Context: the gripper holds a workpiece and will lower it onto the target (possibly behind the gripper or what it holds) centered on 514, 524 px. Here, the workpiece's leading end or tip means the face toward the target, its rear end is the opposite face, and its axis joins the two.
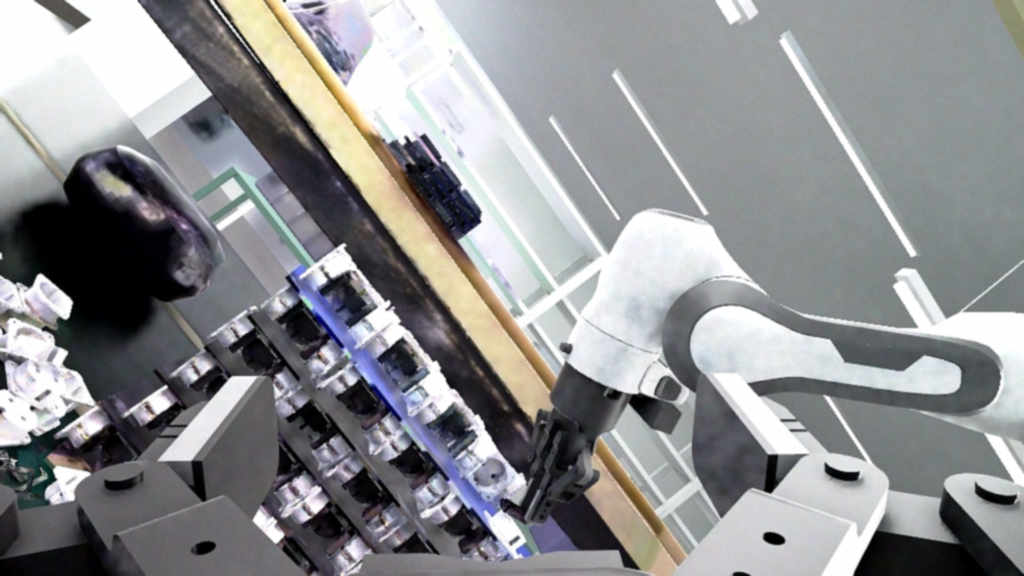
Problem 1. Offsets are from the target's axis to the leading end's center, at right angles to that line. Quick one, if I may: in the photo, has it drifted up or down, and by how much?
Up, 10.3 mm
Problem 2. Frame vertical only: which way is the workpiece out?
Toward the top
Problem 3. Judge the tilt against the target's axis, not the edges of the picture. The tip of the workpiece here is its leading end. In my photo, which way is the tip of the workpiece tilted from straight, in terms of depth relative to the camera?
Away from the camera
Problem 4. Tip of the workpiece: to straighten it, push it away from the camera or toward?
Toward
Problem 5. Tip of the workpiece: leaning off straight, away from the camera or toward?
Away
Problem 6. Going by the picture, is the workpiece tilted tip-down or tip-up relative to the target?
tip-down
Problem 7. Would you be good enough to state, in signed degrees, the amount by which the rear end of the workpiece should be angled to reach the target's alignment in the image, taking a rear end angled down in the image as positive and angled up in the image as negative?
+13°
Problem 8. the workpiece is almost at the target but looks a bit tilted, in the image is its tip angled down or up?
its tip is angled down.
